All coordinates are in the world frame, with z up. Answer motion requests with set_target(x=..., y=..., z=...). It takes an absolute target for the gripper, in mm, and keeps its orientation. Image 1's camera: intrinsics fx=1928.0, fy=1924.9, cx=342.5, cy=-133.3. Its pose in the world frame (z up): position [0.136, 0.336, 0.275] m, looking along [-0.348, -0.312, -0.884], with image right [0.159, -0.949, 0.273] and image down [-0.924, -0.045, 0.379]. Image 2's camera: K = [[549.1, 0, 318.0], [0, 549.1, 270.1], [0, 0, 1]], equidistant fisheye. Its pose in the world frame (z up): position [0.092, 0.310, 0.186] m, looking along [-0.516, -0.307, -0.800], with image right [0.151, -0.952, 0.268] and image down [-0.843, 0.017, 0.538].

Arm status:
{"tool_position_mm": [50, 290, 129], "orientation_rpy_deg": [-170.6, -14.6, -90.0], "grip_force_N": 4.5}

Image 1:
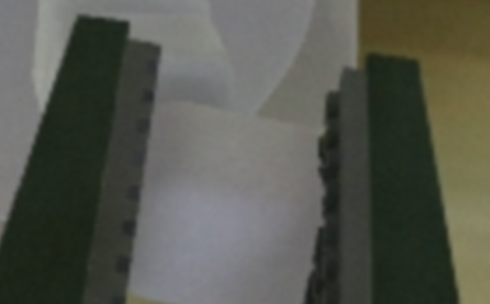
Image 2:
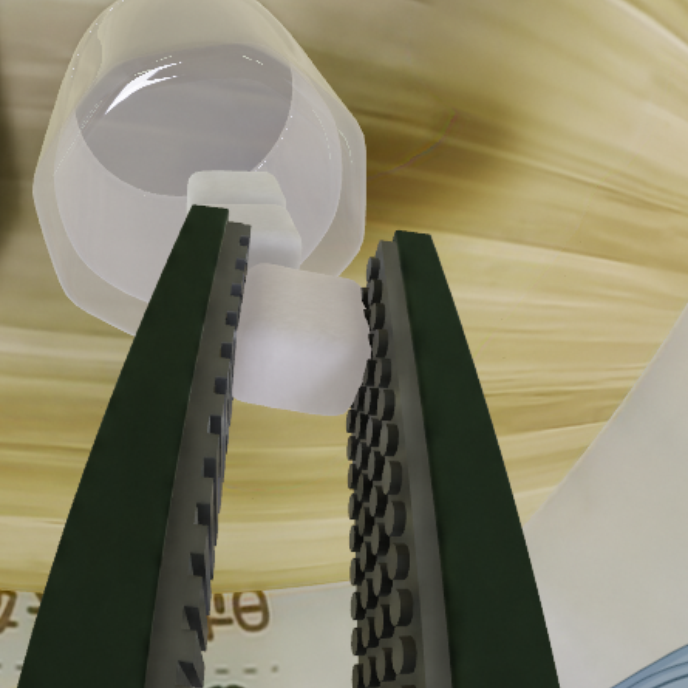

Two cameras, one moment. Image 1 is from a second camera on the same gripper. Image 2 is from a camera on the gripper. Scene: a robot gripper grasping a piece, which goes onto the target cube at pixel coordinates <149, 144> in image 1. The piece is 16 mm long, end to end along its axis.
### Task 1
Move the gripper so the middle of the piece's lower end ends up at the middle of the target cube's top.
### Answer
set_target(x=49, y=296, z=124)
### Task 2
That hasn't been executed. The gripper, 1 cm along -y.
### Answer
set_target(x=50, y=280, z=129)
